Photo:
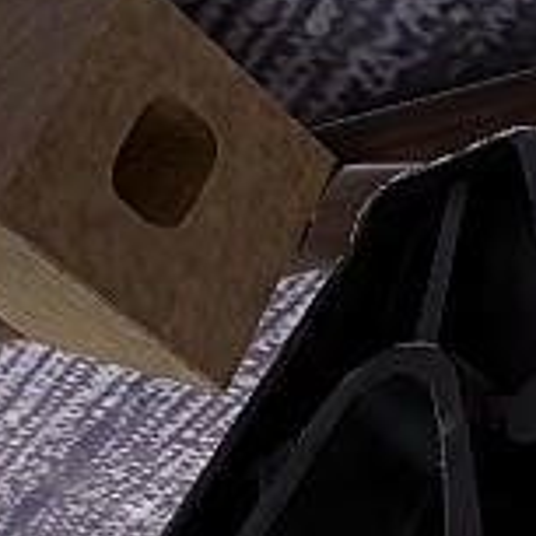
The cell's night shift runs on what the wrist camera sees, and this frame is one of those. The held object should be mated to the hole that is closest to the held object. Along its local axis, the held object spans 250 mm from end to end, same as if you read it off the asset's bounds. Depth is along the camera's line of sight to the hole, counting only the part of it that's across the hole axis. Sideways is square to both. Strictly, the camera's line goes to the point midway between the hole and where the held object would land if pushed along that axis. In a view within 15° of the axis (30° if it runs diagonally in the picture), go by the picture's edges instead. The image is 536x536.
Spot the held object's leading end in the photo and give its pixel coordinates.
[352, 230]

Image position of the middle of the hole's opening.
[166, 160]

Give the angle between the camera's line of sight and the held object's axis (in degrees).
37°

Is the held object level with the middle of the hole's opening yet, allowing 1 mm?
no

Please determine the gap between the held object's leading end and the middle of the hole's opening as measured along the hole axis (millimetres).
20.9 mm

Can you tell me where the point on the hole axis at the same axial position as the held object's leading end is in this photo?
[361, 182]

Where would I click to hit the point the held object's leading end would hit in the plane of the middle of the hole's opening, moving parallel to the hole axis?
[155, 203]

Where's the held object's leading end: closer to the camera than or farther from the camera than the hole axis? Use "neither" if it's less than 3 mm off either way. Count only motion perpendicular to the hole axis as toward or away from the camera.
neither

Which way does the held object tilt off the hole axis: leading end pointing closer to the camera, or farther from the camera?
farther

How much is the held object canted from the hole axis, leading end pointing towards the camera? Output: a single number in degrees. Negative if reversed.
-9
